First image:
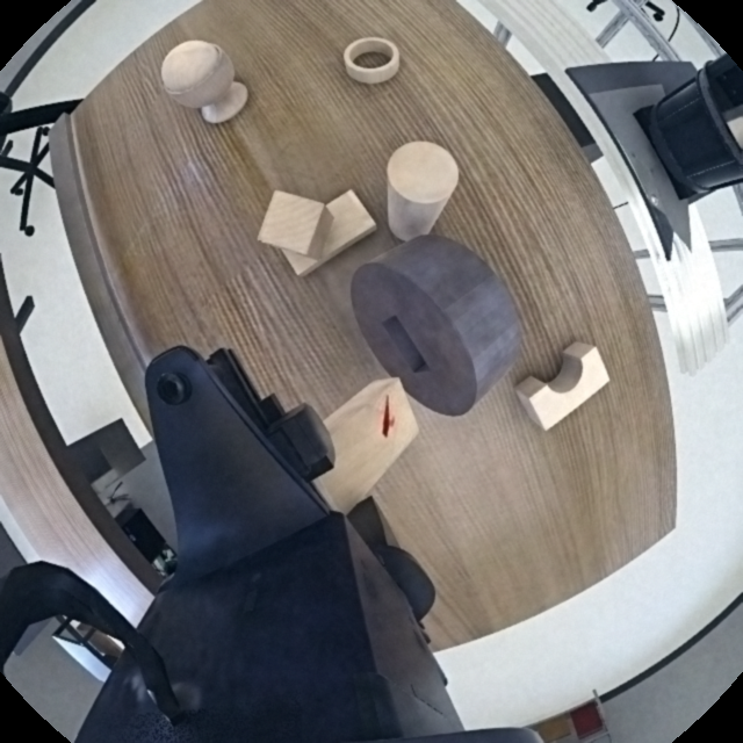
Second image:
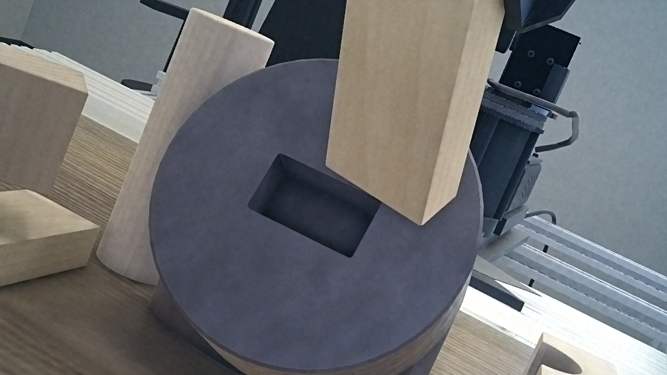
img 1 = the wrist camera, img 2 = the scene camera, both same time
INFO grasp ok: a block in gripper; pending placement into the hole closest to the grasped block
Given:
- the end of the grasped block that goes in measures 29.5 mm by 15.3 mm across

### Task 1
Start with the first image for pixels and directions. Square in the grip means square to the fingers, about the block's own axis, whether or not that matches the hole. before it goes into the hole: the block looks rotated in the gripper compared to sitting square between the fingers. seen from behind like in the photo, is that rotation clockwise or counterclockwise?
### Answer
clockwise
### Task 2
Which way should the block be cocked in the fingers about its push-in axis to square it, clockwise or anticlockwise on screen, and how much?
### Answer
anticlockwise, 10.7°
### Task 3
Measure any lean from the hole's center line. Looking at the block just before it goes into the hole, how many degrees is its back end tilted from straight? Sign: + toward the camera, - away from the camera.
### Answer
+27.1°
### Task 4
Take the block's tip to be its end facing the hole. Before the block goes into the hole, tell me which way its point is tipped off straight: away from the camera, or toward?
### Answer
Away
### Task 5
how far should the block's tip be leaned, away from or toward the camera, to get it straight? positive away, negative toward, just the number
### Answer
-27.1°
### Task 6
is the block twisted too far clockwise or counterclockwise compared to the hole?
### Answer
clockwise
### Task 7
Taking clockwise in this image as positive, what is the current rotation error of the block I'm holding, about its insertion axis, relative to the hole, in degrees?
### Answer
+11.5°
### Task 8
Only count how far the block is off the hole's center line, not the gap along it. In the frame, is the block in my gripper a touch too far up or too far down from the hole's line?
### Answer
down
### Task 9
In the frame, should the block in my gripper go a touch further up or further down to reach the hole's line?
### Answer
up
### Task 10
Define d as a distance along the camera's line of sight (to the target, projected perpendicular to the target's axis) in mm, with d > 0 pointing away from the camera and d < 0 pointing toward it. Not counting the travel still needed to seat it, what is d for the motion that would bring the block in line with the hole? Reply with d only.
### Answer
2.1
